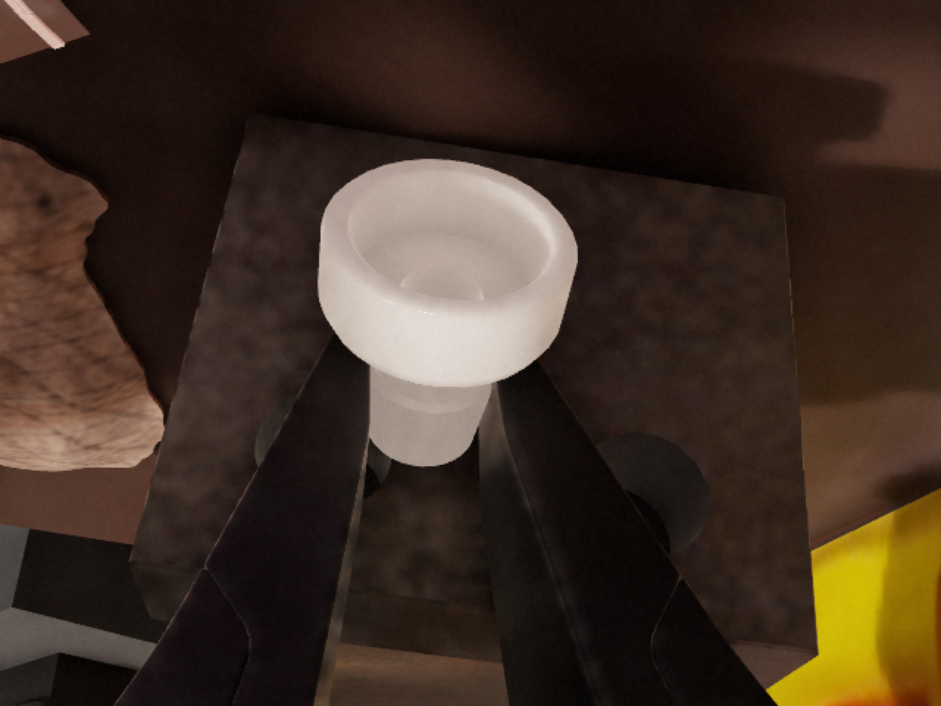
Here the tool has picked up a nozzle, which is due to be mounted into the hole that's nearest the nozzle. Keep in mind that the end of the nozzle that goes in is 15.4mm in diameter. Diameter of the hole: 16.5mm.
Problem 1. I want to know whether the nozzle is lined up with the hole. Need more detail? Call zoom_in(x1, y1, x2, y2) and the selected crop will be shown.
zoom_in(200, 146, 760, 706)
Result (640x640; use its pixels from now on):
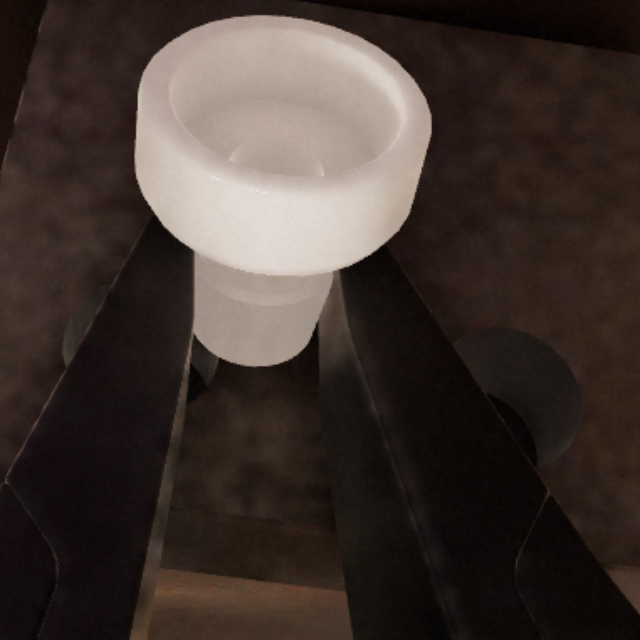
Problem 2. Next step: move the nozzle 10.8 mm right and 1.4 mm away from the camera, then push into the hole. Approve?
No. That move goes the wrong way. Tilt the nozzle's back end 15.5° towards the camera, pivoting on its leading end. Move the nozzle 10.8 mm left and 1.4 mm away from the camera. Then slide it straight in.
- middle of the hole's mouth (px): (142, 345)
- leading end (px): (251, 323)
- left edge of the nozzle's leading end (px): (188, 316)
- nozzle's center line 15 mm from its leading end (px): (269, 212)
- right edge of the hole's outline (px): (220, 353)
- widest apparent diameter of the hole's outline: 158 px
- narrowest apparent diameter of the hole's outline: 141 px
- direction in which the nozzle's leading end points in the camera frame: [-0.14, 0.72, 0.68]
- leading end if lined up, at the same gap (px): (143, 299)
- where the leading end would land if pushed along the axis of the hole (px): (242, 367)
